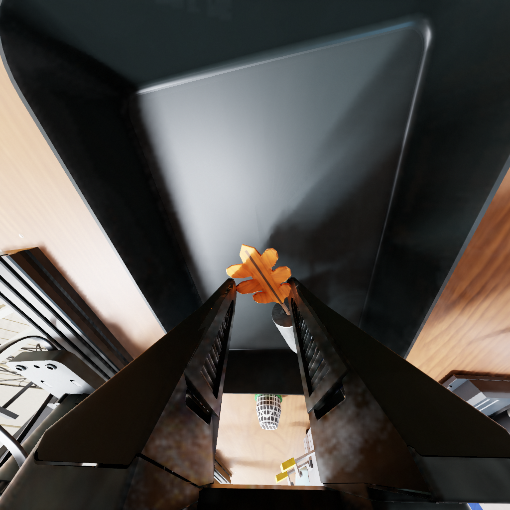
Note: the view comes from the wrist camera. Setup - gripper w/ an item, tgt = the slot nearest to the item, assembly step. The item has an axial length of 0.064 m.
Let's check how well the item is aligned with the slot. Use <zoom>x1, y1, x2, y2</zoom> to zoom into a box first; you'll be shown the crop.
<zoom>220, 250, 320, 350</zoom>
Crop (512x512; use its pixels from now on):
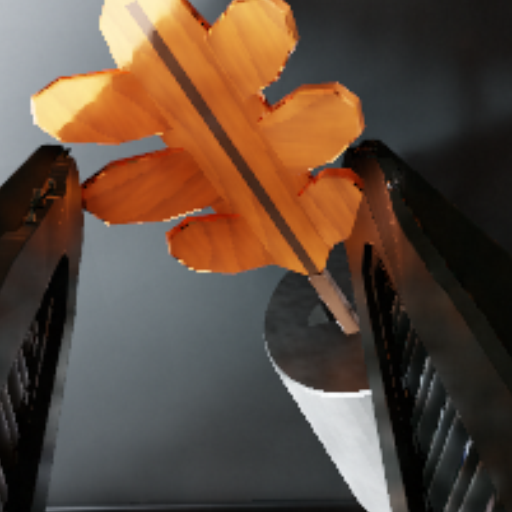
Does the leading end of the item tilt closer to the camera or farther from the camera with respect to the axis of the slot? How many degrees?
1.8° farther
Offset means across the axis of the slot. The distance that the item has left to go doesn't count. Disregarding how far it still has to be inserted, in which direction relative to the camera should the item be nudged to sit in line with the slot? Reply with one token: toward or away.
away
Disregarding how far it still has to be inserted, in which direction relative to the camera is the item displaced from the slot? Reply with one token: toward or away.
toward
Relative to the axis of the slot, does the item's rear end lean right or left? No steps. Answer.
Left
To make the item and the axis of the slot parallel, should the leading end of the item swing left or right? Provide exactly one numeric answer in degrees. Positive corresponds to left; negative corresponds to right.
3.9
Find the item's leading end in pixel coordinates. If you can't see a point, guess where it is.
(353, 327)
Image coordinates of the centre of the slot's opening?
(353, 304)
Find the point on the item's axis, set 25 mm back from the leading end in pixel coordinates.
(275, 212)
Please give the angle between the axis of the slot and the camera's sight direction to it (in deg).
44.4
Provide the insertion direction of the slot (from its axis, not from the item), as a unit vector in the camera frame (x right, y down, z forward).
[0.45, 0.81, 0.38]
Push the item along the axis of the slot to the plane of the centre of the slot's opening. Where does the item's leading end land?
(355, 331)
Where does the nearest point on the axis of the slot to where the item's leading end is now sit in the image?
(351, 301)
